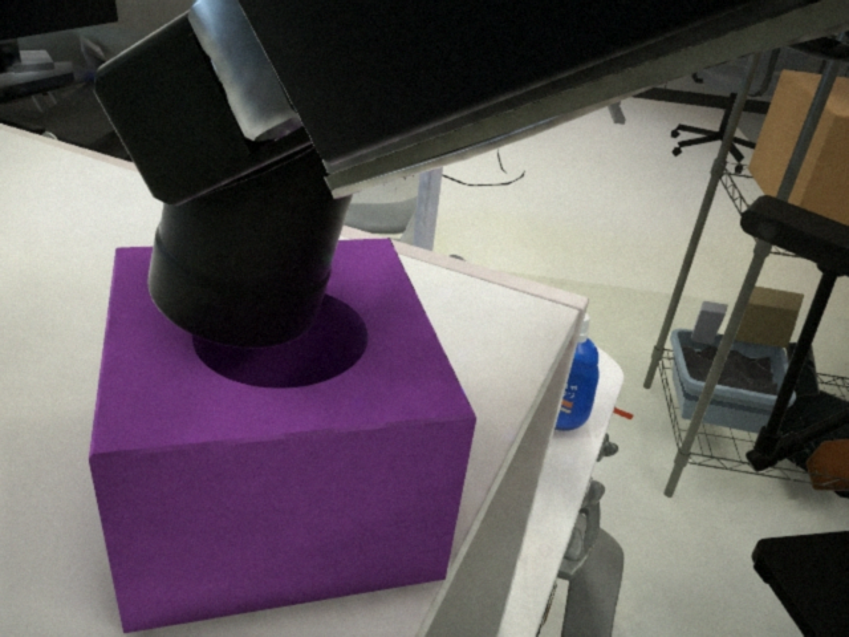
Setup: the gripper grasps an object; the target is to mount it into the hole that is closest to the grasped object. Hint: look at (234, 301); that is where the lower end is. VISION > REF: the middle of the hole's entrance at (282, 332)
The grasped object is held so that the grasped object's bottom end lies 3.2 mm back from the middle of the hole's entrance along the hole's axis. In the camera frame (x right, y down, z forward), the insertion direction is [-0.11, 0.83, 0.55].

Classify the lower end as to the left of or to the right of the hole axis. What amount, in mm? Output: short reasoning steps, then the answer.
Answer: Lower end at (234, 301), hole at (282, 332)
Gap along the axis ≈ 3.2 mm
Pushed straight in, it lands at (234, 315)
Its miss has a component of 46.9 px to the left
Scale that way ≈ 5.34 px/mm
Offset = 46.9 / 5.34 = 8.8 mm
Answer: Left, 8.8 mm
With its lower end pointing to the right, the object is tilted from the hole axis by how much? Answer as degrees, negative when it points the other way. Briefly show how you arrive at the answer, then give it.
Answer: Lower end at (234, 301)
20 mm back along its center line: (256, 210)
If it were straight, that would be at (230, 205)
The difference has a component of 26.0 px to the right
At about 5.81 px/mm, that's 26.0 / 5.81 = 4.5 mm
Its rear end leans asin(4.5 / 20) = 13° that way, so its lower end points to the left
Answer: -13
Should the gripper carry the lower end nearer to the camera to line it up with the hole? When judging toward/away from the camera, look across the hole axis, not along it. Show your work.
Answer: Lower end at (234, 301), hole at (282, 332)
Gap along the axis ≈ 3.2 mm
Pushed straight in, it lands at (234, 315)
Its miss has a component of 18.7 px further from the camera
Scale that way ≈ 2.97 px/mm
Offset = 18.7 / 2.97 = 6.3 mm
Answer: Yes
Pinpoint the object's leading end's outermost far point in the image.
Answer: (235, 258)
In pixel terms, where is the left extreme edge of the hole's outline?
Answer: (191, 335)
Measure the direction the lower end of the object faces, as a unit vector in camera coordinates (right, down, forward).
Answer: [-0.33, 0.80, 0.51]
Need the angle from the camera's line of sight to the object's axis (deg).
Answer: 56 degrees
